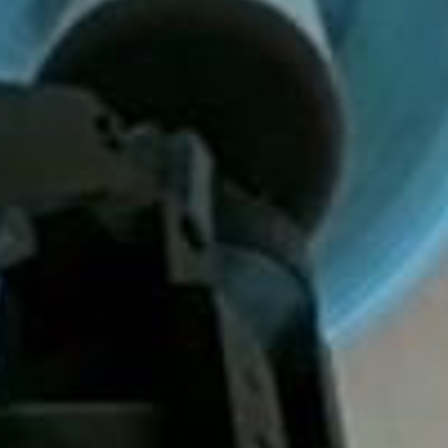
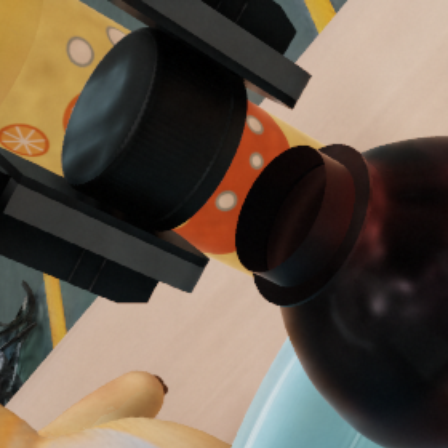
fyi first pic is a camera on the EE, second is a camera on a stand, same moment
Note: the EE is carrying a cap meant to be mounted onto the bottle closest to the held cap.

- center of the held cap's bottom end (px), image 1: x=213, y=281
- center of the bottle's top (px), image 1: x=177, y=226
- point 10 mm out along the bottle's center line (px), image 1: x=175, y=252
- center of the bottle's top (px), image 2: x=307, y=223
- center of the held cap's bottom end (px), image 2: x=192, y=151
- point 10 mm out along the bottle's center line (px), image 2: x=265, y=201
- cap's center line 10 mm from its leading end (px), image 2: x=145, y=125
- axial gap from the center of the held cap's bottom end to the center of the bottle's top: 23.8 mm
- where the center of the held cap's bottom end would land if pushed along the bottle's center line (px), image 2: x=295, y=205
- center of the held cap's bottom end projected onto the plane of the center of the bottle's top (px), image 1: x=215, y=217

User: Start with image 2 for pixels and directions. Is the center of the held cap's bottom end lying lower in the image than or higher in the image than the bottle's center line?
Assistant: higher

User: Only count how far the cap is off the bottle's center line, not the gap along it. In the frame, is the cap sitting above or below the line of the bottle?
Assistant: Above

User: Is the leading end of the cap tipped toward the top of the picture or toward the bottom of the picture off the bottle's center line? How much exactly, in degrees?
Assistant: down, 1°

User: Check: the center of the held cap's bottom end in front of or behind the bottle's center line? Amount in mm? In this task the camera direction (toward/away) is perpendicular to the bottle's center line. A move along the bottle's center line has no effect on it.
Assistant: behind, 6.4 mm

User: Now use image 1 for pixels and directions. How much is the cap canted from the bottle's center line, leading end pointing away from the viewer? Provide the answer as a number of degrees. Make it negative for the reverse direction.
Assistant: +1
